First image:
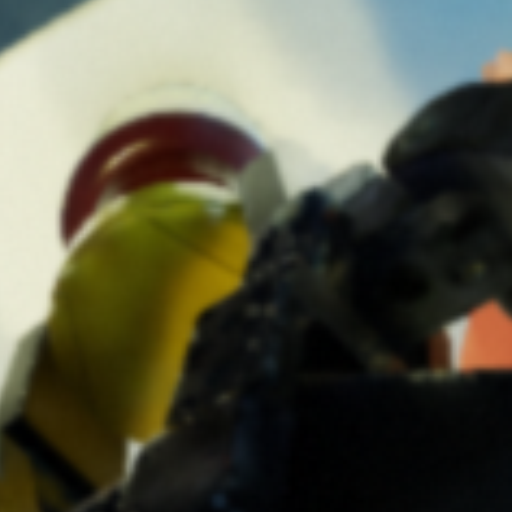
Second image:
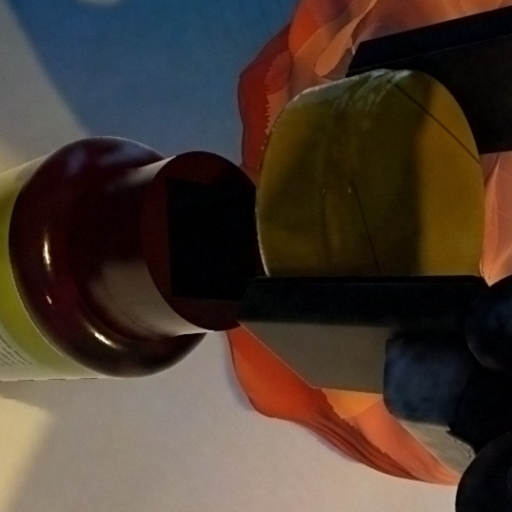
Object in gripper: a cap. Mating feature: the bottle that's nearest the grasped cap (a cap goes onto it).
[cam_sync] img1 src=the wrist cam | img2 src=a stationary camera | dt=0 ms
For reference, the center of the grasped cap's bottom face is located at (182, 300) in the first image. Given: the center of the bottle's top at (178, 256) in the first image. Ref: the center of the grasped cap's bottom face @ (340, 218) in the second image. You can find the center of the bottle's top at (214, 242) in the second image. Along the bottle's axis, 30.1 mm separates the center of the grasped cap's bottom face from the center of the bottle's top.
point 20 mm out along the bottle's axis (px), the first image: (179, 282)
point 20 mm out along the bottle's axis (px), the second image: (292, 226)
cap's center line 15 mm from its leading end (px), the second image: (421, 212)
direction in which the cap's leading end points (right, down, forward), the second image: [-0.78, -0.10, 0.62]
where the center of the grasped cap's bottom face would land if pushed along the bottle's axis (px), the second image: (216, 243)
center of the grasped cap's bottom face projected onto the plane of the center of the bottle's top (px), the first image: (181, 257)
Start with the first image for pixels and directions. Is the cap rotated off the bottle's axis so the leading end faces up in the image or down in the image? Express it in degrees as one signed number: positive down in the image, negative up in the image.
-6
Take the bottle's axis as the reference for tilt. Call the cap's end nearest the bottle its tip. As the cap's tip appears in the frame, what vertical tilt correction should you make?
Tip tilted down
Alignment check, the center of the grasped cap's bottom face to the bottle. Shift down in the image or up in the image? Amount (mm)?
up, 0.3 mm
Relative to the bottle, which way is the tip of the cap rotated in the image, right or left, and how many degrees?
Left, 2 degrees
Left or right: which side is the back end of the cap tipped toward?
Right
